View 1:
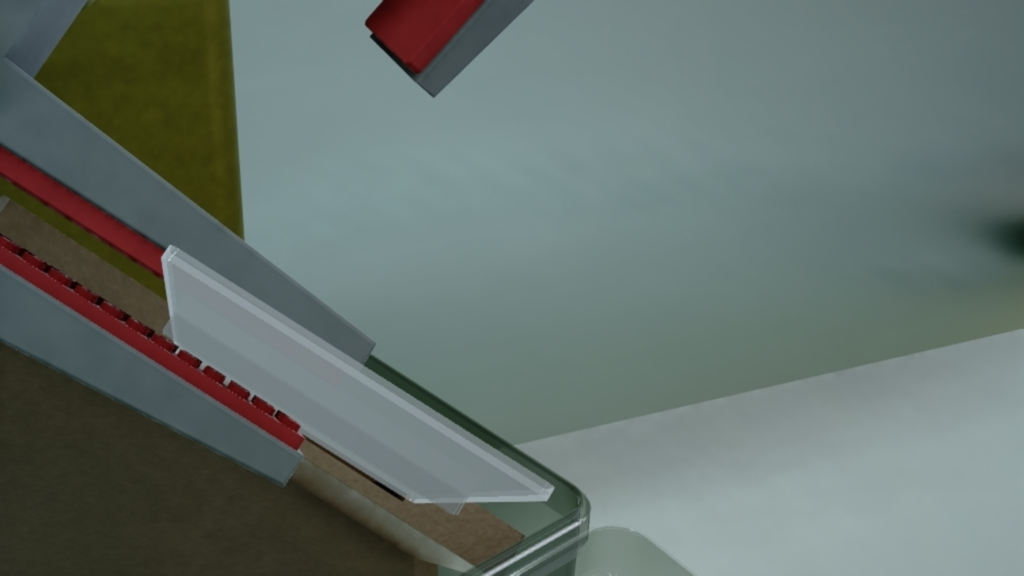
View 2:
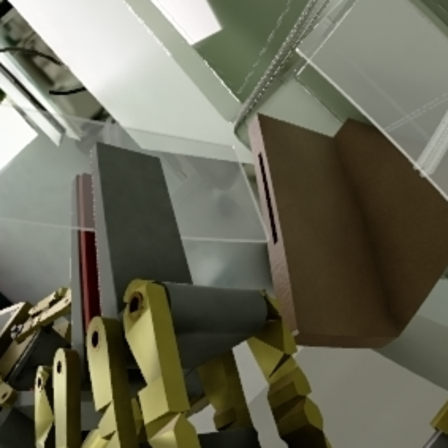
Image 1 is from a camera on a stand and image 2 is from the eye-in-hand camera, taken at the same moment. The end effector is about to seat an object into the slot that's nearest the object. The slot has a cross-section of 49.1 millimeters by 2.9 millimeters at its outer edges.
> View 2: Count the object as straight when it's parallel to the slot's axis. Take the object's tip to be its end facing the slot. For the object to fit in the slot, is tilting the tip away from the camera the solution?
No
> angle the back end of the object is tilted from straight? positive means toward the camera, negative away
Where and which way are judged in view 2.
+12°
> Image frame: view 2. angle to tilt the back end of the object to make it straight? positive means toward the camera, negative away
-12°
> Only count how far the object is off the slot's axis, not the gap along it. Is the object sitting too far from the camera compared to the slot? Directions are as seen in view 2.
No
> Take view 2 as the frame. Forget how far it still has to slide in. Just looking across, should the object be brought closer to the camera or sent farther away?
farther away
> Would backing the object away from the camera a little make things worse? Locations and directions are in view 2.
No
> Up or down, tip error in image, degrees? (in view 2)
Up 7°
